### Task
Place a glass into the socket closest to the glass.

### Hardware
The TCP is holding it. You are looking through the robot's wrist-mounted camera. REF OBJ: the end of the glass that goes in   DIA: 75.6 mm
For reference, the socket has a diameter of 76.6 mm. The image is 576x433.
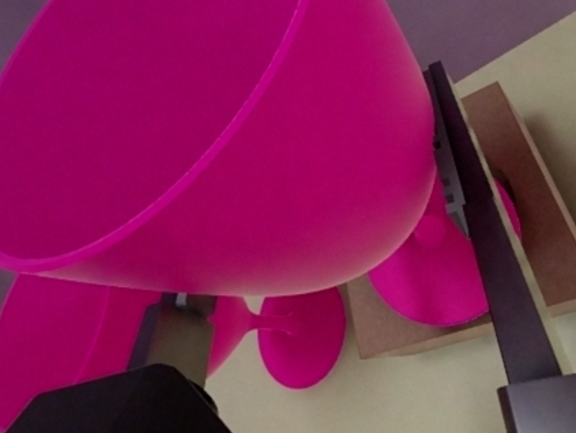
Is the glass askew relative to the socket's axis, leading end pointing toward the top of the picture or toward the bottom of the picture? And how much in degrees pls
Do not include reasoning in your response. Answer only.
4 degrees down

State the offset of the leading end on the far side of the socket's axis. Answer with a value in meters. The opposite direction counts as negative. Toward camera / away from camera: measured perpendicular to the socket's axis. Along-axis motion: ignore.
-0.0086

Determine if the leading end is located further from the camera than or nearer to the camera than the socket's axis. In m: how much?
0.0086 m nearer

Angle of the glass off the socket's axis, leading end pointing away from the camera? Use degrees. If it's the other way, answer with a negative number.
2

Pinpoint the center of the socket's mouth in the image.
[437, 213]

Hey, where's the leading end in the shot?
[435, 234]

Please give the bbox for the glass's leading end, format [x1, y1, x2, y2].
[362, 158, 520, 326]

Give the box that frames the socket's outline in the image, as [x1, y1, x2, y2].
[371, 141, 516, 296]

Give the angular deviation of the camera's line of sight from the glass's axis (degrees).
21

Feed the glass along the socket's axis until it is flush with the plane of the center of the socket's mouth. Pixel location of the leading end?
[444, 239]
